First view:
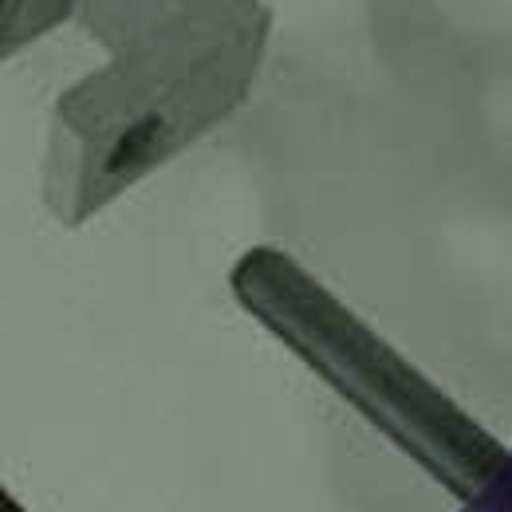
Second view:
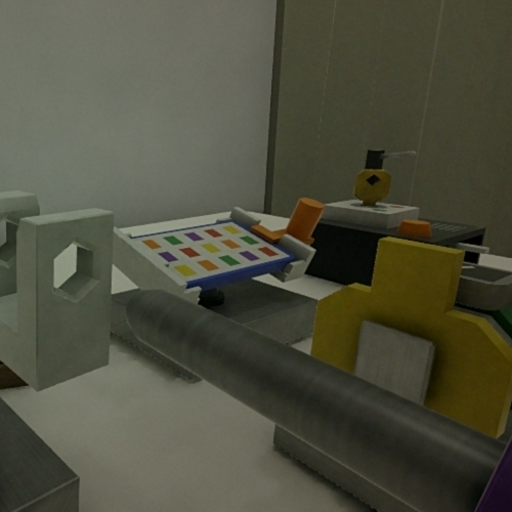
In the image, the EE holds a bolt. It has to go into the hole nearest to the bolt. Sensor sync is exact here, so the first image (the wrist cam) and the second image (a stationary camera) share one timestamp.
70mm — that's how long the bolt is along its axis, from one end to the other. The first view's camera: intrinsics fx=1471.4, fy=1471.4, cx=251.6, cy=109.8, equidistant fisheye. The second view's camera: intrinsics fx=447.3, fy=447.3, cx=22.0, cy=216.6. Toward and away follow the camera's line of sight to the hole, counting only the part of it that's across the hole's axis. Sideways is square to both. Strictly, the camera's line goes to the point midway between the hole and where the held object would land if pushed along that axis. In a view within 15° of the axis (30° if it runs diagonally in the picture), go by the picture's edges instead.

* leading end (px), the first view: [243, 261]
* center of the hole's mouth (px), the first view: [138, 145]
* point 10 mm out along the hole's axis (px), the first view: [197, 199]
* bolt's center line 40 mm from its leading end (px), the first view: [501, 490]
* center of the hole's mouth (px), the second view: [77, 270]
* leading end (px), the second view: [139, 308]
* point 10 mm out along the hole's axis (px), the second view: [115, 286]
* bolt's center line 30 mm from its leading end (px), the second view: [378, 434]
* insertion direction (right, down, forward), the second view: [-0.53, -0.17, 0.83]
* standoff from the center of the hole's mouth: 18.4 mm
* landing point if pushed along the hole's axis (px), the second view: [62, 273]
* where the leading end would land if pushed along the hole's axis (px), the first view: [134, 162]

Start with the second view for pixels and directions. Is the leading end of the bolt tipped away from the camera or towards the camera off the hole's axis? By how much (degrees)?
away, 1°

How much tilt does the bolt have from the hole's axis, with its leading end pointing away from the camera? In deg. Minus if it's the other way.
1

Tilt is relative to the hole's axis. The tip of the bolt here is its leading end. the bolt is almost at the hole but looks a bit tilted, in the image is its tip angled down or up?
its tip is angled up.

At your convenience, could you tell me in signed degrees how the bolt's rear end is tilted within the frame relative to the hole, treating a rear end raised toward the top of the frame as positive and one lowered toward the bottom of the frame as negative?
-3°

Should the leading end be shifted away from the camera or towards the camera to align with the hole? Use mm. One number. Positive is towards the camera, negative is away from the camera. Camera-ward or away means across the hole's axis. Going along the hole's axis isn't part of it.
-2.9

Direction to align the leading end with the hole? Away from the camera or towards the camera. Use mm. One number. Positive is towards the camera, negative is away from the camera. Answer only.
-2.9

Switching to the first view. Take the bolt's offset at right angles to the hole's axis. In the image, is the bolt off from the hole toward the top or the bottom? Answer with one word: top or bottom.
bottom
